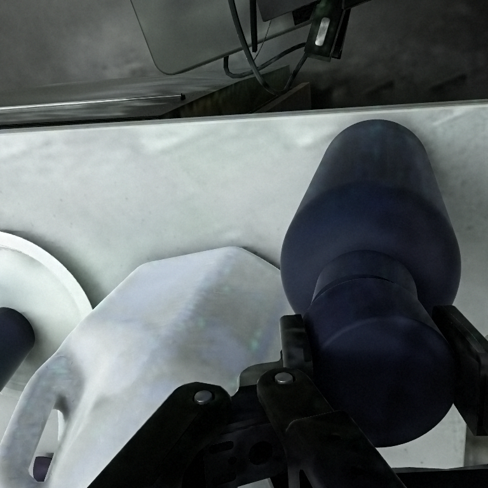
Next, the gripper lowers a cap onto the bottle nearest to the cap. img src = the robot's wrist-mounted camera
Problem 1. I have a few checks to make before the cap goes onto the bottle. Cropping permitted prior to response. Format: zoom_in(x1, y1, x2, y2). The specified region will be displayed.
zoom_in(270, 200, 460, 390)
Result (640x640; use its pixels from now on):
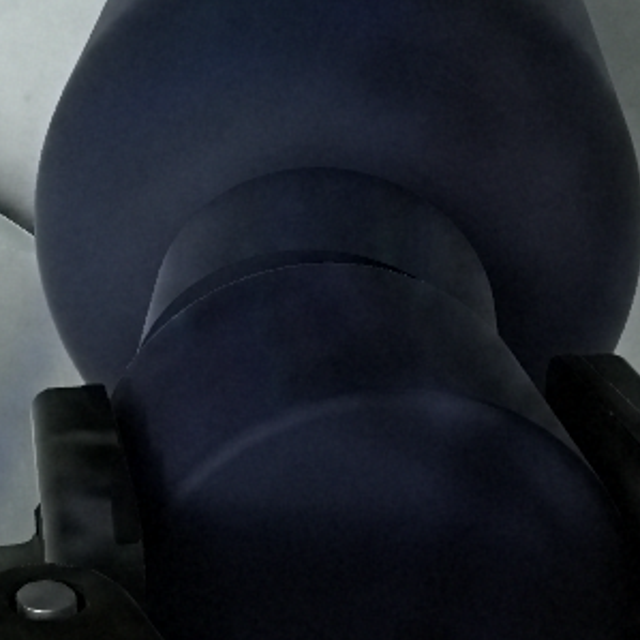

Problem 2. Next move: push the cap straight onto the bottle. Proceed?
No. Swing the cap's back end 13° left and 3° away from the camera, pivoting on its leading end. Move the cap 0.0017 m toward the camera. Then slide it straight on.

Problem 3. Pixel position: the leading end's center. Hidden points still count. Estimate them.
(313, 463)

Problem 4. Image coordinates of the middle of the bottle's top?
(313, 418)

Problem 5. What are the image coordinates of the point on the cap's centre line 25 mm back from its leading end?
(372, 610)

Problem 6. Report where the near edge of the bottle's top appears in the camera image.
(325, 248)

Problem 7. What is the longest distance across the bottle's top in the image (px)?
382 px

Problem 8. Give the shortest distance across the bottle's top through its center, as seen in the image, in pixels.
324 px

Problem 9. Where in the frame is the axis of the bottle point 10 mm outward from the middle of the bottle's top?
(309, 471)

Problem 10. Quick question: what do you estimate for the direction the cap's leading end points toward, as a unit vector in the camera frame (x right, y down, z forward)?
[0.01, -0.32, 0.95]

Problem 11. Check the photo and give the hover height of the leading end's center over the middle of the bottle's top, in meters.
0.0055 m

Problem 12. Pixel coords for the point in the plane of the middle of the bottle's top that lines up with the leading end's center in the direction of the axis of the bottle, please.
(315, 434)
